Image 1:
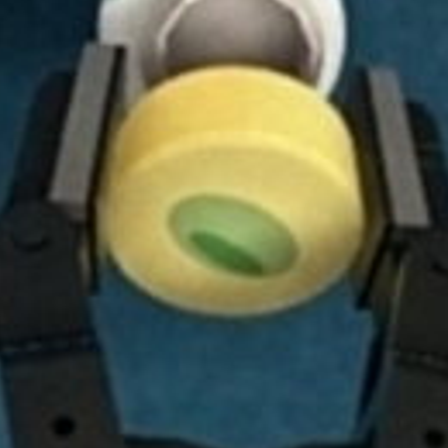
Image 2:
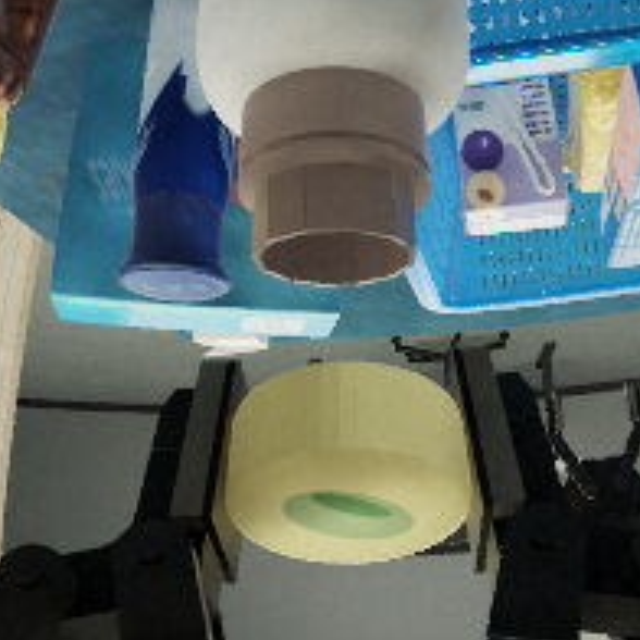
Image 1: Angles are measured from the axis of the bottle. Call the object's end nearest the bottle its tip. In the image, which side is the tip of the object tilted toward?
Right

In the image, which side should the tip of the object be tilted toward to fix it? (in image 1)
Left

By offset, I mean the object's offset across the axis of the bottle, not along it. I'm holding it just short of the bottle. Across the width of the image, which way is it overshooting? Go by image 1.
To the left.

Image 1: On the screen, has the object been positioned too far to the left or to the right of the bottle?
It has been positioned too far to the left.

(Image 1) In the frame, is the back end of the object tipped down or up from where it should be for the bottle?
down

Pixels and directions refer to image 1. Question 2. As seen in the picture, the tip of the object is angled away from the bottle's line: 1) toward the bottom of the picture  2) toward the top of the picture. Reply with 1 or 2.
2

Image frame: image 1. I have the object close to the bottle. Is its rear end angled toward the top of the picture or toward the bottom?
Bottom

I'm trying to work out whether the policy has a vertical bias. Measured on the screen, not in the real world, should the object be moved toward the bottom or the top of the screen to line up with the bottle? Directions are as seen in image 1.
Top
